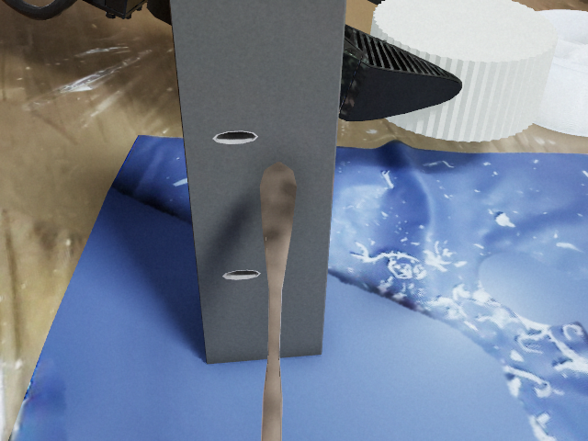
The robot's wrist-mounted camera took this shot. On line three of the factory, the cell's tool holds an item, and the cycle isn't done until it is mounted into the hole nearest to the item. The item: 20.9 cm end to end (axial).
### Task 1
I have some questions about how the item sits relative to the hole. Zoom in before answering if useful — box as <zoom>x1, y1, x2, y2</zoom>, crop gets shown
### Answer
<zoom>190, 100, 390, 300</zoom>
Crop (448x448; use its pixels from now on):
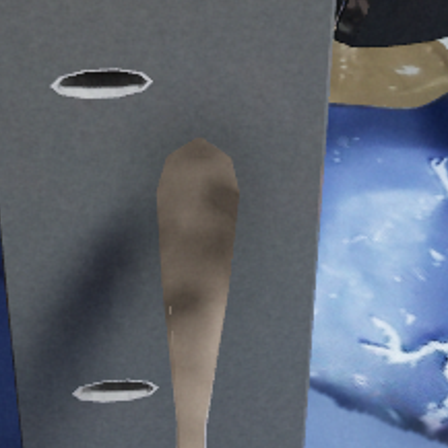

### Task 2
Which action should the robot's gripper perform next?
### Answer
Tilt the item's rear end 7 deg right and 7 deg towards the camera, pivoting on its leading end. Move the item 10.7 mm left and 2.9 mm towards the camera. Then push it straight in.
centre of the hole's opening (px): (101, 83)
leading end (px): (199, 139)
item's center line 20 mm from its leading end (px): (196, 262)
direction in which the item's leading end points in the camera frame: [0.00, -0.74, 0.68]
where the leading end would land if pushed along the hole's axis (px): (190, 91)
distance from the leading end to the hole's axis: 11.1 mm
